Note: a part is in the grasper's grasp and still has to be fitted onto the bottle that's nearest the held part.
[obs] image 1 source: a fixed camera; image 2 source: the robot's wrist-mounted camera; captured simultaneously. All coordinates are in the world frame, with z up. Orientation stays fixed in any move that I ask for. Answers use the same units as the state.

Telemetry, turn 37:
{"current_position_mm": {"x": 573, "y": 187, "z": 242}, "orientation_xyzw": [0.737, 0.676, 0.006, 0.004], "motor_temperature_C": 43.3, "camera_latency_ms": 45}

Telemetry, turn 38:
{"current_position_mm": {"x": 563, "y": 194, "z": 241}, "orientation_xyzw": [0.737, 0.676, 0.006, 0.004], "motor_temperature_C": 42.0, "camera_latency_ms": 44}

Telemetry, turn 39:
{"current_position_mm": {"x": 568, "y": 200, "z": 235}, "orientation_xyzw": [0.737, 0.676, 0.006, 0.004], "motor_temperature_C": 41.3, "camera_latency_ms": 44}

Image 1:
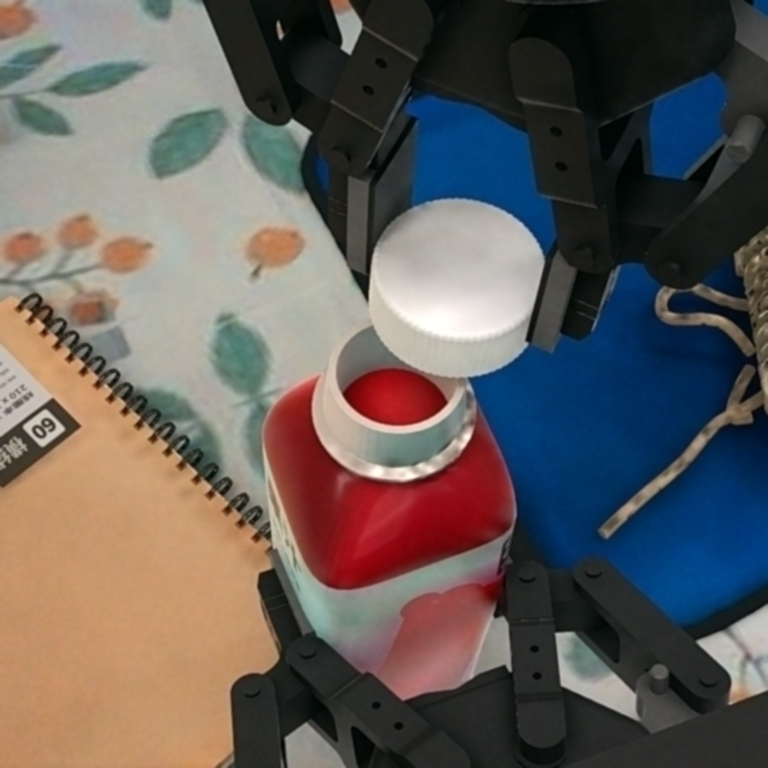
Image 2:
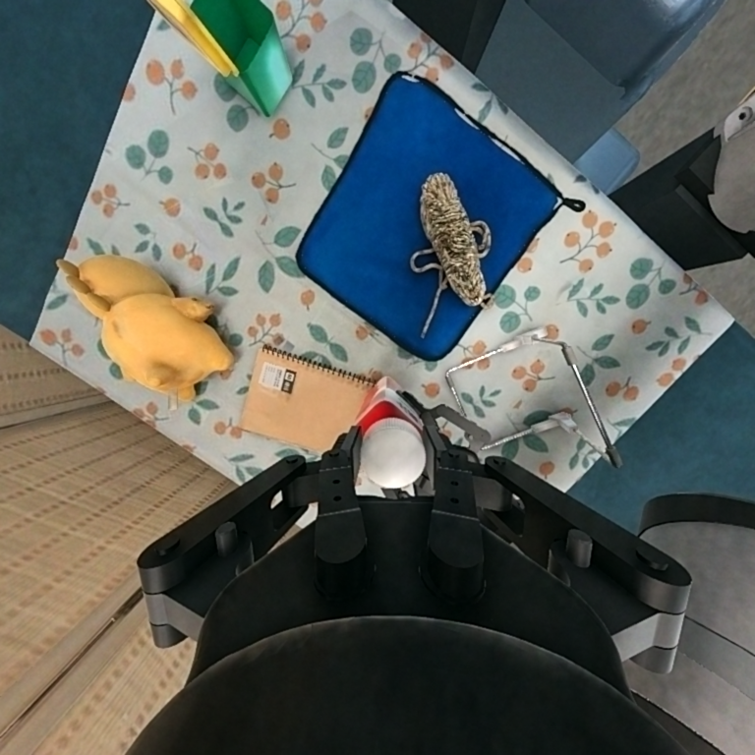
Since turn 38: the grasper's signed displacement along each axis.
{"x": 5, "y": 6, "z": -6}

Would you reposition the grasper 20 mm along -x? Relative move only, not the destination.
{"x": -20, "y": 0, "z": 0}

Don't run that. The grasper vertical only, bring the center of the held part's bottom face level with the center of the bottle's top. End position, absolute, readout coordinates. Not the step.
{"x": 568, "y": 200, "z": 229}
